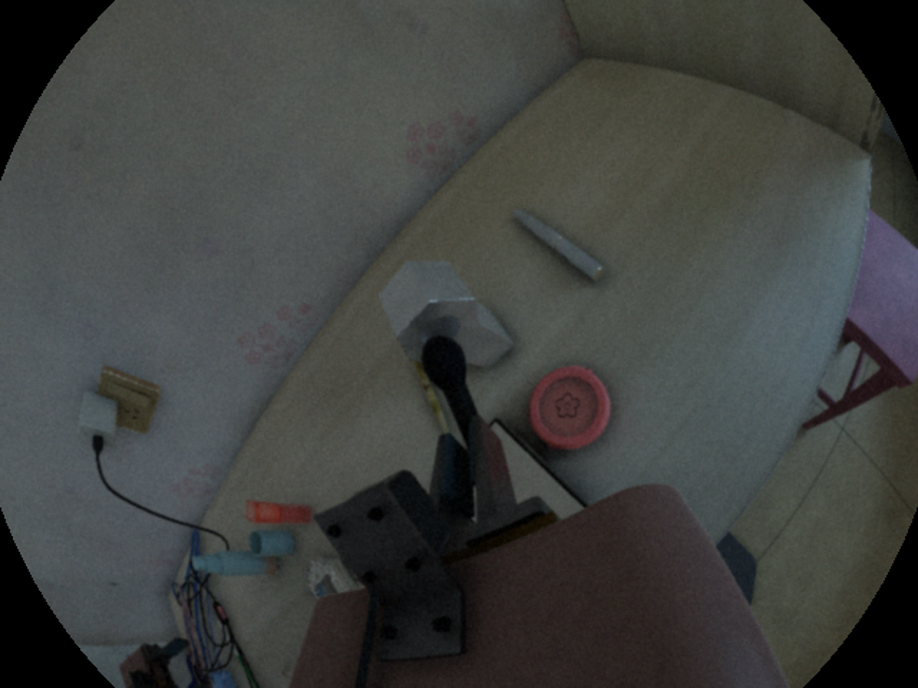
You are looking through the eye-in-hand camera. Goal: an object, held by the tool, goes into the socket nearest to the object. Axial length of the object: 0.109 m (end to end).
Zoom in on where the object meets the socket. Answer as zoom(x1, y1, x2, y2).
zoom(370, 260, 540, 430)
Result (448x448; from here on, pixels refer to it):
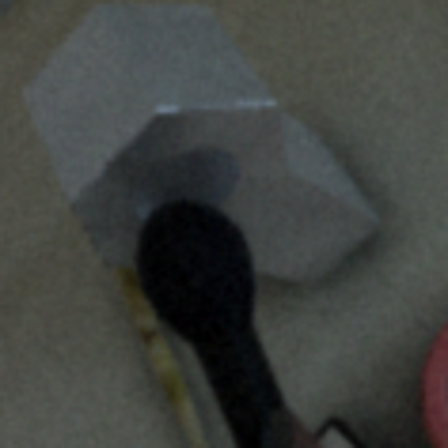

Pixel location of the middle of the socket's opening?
(189, 190)

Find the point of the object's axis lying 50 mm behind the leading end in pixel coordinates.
(244, 386)

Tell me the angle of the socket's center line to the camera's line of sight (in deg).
53.0 deg

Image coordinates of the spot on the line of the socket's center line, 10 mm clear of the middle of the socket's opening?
(205, 219)

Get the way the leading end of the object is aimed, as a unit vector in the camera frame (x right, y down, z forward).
[-0.35, -0.78, 0.52]

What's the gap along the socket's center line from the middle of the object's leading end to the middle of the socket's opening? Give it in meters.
0.0027 m

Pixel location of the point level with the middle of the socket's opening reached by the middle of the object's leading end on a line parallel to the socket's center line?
(166, 201)

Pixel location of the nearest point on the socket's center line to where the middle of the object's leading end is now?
(193, 198)

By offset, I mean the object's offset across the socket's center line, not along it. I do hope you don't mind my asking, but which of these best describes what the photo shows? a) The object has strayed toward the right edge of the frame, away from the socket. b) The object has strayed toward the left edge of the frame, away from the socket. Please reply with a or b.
b

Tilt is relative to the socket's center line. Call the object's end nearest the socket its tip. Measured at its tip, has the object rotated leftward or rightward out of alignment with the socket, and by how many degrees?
Rightward, 5.0°

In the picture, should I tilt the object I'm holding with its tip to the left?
Yes
